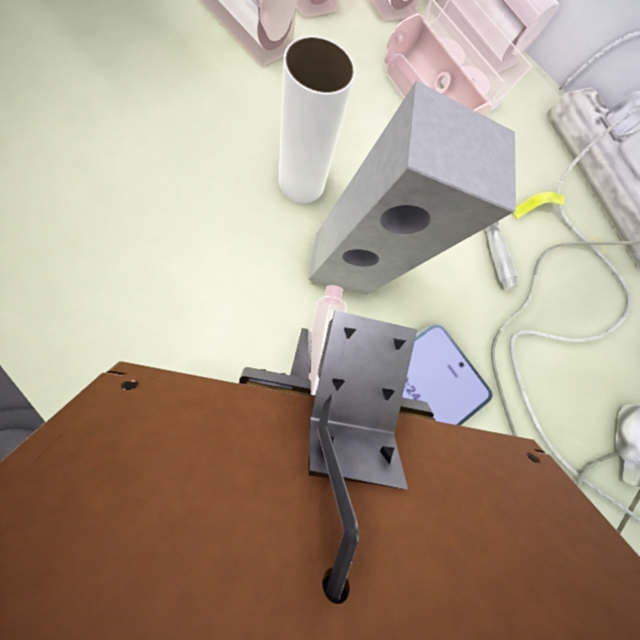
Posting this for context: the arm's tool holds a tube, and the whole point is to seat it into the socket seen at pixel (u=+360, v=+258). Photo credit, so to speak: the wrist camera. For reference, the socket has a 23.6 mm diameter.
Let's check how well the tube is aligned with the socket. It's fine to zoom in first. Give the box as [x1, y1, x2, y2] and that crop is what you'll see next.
[270, 240, 390, 360]
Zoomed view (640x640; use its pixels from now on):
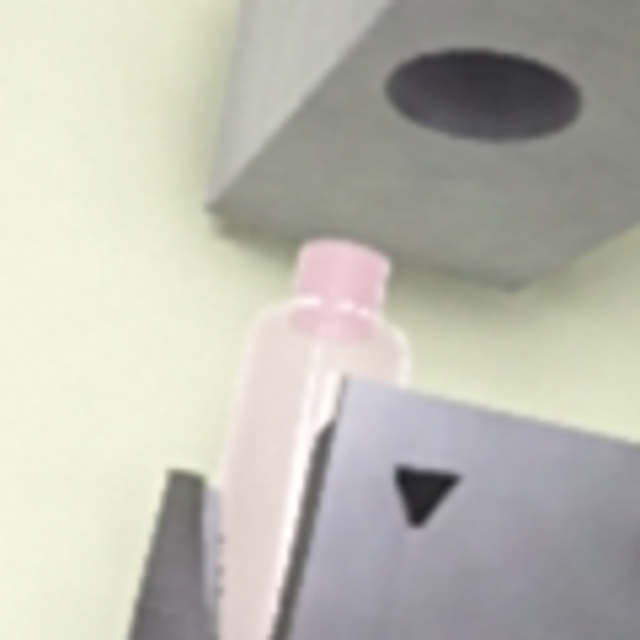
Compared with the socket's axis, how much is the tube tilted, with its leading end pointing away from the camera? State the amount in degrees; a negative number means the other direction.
-1
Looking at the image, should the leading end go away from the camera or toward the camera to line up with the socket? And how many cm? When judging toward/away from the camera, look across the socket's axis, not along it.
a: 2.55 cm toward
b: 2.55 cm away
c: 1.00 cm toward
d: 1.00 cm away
c
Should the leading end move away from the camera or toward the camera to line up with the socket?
toward
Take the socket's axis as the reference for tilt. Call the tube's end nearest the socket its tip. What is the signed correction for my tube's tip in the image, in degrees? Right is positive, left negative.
-2°
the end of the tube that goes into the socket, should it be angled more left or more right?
left
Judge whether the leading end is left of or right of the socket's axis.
left
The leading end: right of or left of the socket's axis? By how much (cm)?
left, 1.38 cm
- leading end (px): (345, 256)
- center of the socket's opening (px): (483, 98)
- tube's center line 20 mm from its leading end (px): (316, 412)
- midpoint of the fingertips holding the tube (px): (285, 556)
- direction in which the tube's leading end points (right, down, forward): [0.19, -0.96, 0.21]
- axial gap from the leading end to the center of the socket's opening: 1.84 cm
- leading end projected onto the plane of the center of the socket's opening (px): (365, 120)
